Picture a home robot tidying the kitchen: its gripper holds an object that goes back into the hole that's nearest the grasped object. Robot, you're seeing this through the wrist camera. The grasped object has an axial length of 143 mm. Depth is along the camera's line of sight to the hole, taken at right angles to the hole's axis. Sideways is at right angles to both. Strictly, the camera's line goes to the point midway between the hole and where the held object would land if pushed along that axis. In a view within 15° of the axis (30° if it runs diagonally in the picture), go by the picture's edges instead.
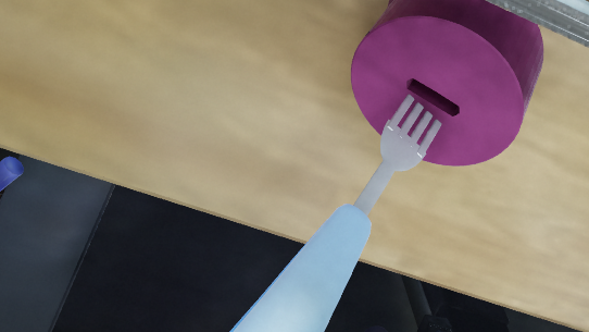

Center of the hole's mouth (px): (432, 97)
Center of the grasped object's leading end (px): (425, 109)
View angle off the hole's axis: 41 degrees
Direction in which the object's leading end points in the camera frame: [0.43, -0.60, 0.67]
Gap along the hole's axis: 2.4 mm
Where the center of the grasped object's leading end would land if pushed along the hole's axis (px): (427, 105)

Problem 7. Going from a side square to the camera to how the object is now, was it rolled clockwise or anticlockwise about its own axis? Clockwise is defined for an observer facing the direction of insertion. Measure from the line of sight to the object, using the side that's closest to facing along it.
Clockwise

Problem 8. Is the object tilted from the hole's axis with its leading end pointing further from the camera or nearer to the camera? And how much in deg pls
5 degrees nearer

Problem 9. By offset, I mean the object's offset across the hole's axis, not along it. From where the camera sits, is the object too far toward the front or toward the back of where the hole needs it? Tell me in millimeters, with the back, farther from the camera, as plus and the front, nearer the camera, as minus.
+5.1 mm
